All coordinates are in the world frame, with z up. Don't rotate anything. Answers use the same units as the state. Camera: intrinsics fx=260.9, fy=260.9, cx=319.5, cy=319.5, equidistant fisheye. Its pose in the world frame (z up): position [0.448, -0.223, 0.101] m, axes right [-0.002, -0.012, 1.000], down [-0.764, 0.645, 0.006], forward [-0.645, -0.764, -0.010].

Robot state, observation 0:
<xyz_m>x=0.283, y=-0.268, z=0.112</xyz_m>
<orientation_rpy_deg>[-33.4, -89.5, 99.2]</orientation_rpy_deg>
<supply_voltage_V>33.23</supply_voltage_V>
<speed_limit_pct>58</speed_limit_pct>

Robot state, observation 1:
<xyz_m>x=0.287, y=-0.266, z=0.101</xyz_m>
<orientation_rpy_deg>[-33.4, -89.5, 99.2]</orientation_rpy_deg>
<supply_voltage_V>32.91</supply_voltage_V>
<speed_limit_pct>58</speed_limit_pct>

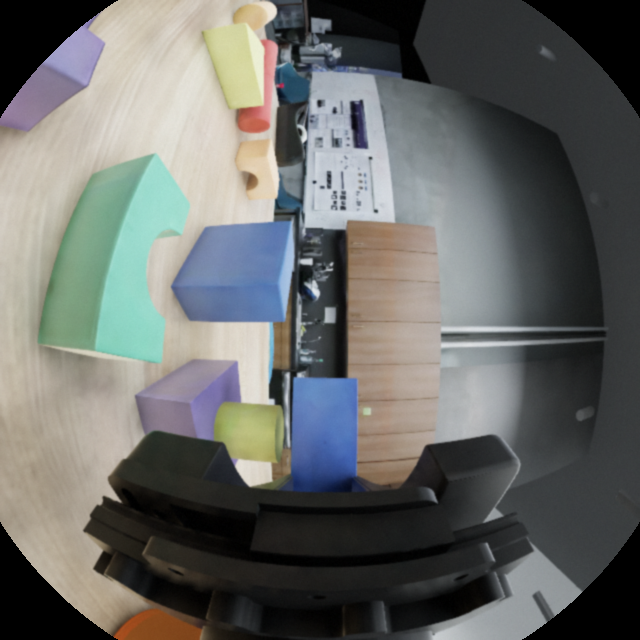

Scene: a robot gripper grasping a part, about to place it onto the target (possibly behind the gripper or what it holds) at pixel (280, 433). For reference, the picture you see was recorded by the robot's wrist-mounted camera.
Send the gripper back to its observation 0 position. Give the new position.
x=0.283, y=-0.268, z=0.112
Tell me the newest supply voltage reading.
32.91 V
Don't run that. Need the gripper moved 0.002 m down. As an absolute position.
x=0.287, y=-0.266, z=0.099
